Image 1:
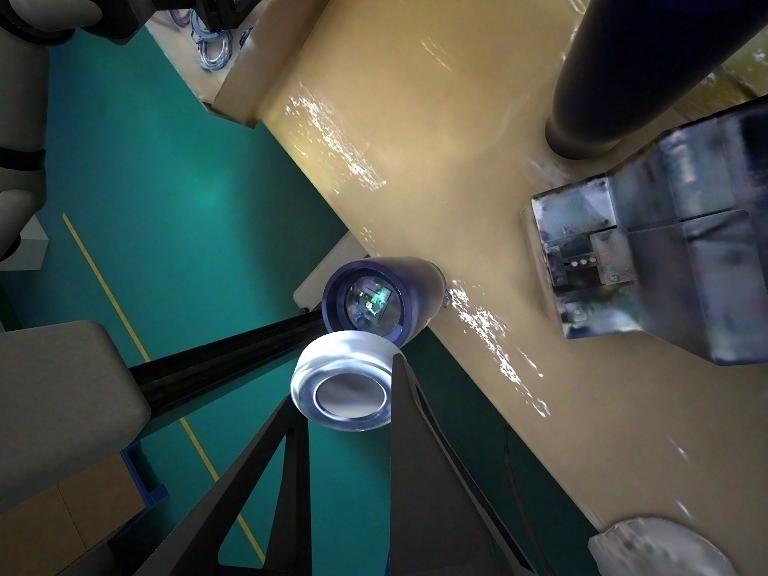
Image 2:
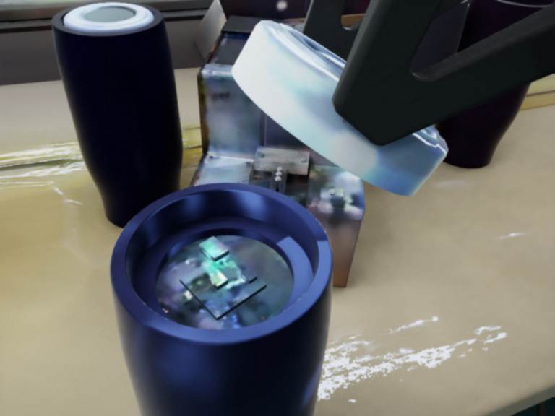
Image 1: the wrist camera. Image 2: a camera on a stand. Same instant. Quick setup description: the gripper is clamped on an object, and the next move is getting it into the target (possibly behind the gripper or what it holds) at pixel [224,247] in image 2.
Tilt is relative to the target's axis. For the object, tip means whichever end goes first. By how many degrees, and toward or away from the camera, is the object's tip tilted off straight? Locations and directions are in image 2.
14 degrees, toward the camera.
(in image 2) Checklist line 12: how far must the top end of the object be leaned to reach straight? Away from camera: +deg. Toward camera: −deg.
-14°
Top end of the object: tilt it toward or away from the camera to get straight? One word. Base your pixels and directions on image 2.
toward
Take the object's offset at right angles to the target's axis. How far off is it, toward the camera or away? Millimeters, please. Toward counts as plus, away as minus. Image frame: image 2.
-6.4 mm
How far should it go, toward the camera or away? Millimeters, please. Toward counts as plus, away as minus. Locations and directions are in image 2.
+6.4 mm
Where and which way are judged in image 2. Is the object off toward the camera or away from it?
away
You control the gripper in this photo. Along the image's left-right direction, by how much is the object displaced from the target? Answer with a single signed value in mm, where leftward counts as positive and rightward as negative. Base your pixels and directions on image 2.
-28.9 mm
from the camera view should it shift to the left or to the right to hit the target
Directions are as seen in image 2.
to the left
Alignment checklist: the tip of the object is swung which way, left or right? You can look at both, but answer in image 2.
left
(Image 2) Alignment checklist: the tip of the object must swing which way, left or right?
right
